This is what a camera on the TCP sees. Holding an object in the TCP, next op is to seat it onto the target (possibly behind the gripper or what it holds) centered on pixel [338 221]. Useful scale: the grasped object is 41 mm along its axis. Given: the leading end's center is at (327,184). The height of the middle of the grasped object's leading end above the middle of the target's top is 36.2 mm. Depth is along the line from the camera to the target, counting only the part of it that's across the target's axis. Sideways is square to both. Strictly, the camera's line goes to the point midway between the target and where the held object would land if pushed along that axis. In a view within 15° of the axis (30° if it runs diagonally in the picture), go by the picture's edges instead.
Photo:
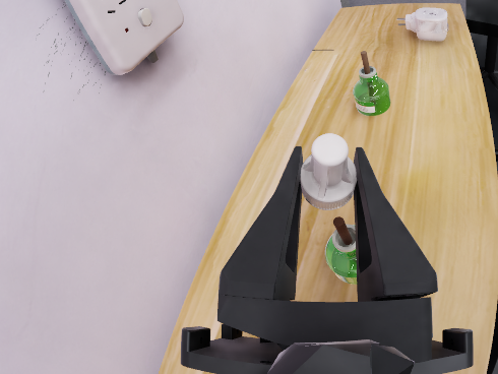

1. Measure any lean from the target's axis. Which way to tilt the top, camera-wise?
Away from the camera.

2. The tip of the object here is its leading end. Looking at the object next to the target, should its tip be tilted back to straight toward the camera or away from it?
Its tip should be tilted back toward the camera.

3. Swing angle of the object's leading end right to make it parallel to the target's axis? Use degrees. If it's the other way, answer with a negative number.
9

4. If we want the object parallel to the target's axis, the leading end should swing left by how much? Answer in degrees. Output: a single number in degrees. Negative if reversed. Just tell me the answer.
-9

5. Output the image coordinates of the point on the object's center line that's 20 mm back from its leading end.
(328,169)

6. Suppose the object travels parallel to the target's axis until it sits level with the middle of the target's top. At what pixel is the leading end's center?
(341,214)

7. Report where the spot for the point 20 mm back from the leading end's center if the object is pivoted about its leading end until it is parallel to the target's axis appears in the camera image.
(317,161)

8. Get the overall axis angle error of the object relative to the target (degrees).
20
